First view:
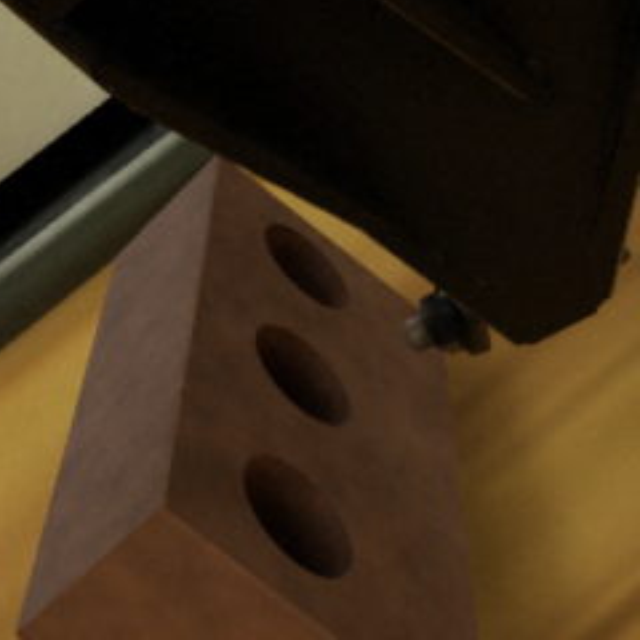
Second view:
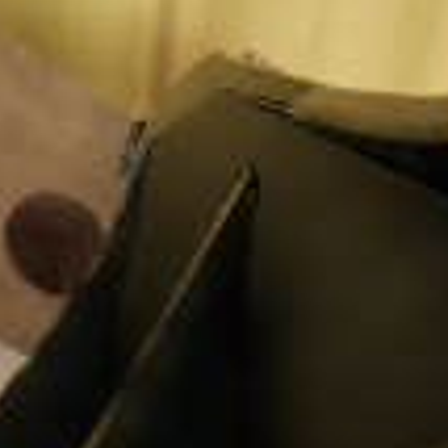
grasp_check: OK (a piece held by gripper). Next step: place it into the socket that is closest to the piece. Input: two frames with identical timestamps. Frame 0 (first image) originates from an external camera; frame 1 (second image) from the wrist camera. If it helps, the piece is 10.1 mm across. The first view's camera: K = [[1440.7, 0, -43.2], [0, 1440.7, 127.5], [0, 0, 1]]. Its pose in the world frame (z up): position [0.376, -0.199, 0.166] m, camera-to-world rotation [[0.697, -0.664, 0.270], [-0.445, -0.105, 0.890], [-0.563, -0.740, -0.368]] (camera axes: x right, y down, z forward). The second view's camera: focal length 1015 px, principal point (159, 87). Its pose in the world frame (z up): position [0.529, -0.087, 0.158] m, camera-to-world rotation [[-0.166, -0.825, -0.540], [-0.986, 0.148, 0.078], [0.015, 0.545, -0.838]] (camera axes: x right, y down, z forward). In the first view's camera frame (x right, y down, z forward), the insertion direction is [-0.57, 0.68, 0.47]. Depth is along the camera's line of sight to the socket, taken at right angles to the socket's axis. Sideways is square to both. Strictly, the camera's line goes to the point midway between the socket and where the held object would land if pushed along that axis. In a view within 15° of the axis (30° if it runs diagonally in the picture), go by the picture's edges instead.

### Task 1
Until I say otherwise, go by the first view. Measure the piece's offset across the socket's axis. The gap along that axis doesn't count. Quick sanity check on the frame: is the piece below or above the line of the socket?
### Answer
Below
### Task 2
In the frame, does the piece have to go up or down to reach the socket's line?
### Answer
It has to go up in the frame.
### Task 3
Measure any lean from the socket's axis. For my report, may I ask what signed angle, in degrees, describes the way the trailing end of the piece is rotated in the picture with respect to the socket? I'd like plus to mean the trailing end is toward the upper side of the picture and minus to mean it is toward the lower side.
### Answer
-15°
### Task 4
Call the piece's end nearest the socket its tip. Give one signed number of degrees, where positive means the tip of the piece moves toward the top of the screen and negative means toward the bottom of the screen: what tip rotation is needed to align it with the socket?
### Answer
-15
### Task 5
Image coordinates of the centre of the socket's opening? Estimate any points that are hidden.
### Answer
(303, 373)
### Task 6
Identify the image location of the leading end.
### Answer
(410, 337)
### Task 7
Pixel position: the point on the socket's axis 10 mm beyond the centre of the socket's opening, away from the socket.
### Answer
(357, 326)
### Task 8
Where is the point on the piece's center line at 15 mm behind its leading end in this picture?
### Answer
(524, 287)
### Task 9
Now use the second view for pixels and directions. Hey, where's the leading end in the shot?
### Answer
(126, 183)
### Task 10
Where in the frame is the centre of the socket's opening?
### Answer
(57, 242)
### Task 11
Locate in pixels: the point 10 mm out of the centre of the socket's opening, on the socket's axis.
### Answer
(87, 214)
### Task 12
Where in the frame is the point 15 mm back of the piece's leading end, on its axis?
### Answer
(196, 118)
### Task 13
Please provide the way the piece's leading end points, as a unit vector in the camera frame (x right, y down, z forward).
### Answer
[-0.61, 0.60, 0.52]
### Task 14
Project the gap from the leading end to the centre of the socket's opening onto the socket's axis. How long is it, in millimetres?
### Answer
14.2 mm
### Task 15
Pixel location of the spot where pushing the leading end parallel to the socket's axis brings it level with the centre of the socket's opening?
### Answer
(82, 224)
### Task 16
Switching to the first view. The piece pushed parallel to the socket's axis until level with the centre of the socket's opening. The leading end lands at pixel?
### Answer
(330, 405)
